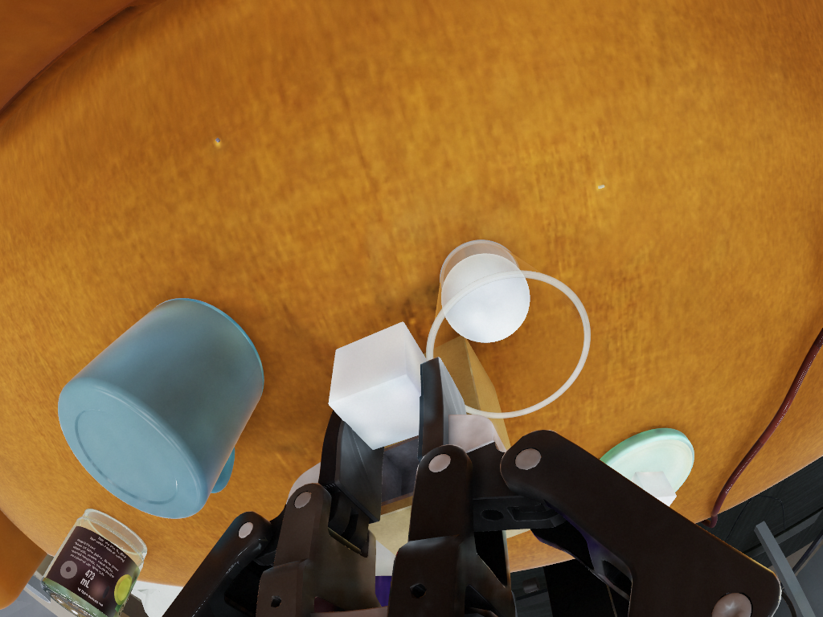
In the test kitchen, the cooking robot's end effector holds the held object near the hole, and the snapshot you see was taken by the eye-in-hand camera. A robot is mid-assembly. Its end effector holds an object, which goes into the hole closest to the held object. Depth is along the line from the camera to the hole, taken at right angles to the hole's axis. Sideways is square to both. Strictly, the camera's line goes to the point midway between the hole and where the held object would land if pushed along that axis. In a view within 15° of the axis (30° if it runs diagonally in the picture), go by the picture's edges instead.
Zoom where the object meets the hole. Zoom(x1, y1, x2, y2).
zoom(290, 310, 530, 550)
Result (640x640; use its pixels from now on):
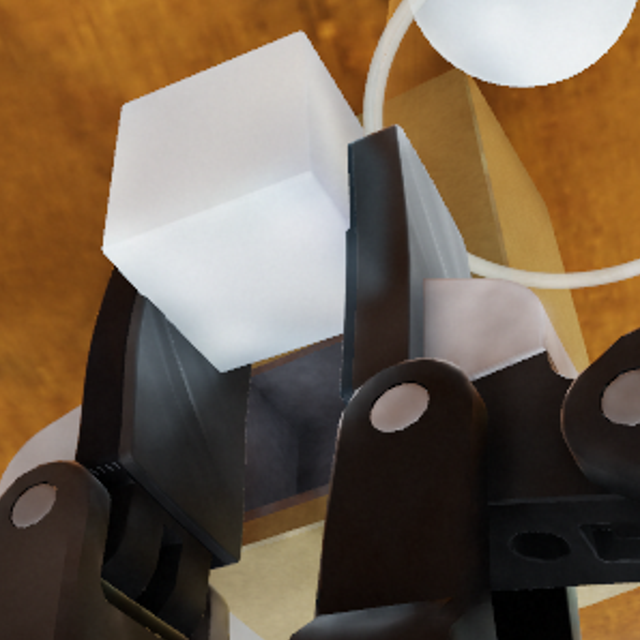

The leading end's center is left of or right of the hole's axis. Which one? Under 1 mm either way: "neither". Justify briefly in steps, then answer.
Leading end at (304, 268), hole at (323, 412)
Gap along the axis ≈ 23.8 mm
Pushed straight in, it lands at (396, 386)
Its miss has a component of 73.3 px right
Scale that way ≈ 7.45 px/mm
Offset = 73.3 / 7.45 = 9.8 mm
Final answer: right

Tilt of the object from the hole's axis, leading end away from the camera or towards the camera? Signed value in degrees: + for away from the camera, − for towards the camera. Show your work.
Leading end at (304, 268)
20 mm back along its center line: (224, 161)
If it were straight, that would be at (214, 149)
The difference has a component of 13.2 px towards the camera
At about 3.9 px/mm, that's 13.2 / 3.9 = 3.4 mm
Its rear end leans asin(3.4 / 20) = 10° that way, so its leading end points away from the camera
Final answer: 10

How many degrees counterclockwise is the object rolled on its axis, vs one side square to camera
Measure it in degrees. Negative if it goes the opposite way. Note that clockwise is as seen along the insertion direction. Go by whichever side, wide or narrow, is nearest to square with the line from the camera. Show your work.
Across its leading end, its midline runs from (216, 298) to (397, 235)
Square to the camera, that would run from (223, 327) to (385, 208)
So it's rolled about 24° clockwise
Final answer: -24

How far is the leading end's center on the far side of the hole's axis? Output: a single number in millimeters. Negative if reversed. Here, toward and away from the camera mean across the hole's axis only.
-5.1

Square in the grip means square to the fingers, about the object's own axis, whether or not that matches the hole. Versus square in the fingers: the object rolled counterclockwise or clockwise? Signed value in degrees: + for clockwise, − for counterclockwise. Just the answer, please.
-1

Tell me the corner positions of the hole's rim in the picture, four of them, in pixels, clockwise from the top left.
(247, 378), (403, 315), (415, 452), (237, 514)

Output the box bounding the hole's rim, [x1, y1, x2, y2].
[237, 315, 415, 514]

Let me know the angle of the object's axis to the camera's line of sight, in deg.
47 deg

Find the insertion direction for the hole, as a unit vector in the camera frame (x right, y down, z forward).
[0.50, 0.78, 0.37]

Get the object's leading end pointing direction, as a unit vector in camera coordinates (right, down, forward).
[0.43, 0.74, 0.52]

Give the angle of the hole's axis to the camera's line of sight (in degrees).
51 deg

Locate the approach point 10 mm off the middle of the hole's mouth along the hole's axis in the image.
(285, 368)

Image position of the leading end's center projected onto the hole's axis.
(227, 300)
